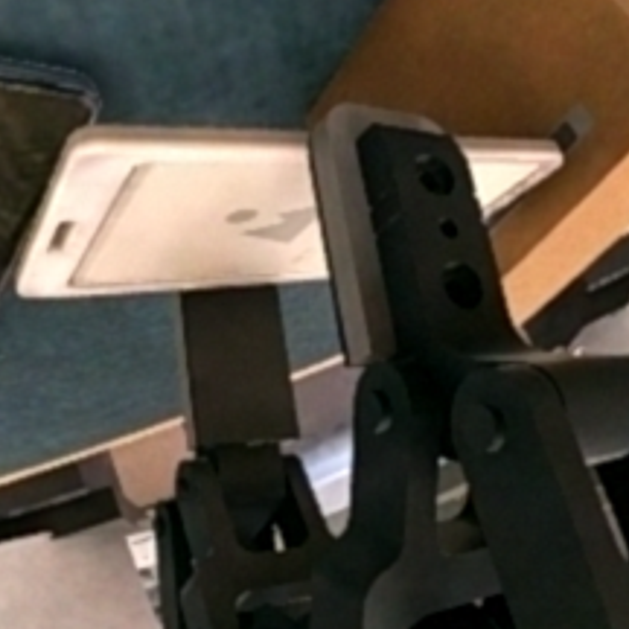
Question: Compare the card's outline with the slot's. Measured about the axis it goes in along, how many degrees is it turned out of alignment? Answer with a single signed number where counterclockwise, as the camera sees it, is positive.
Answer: -12 degrees
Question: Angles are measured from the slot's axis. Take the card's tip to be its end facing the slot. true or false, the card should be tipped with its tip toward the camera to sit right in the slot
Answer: false
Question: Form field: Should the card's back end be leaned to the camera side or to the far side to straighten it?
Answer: The back end should be leaned 4° to the camera side.
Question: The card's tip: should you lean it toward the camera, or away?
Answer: away
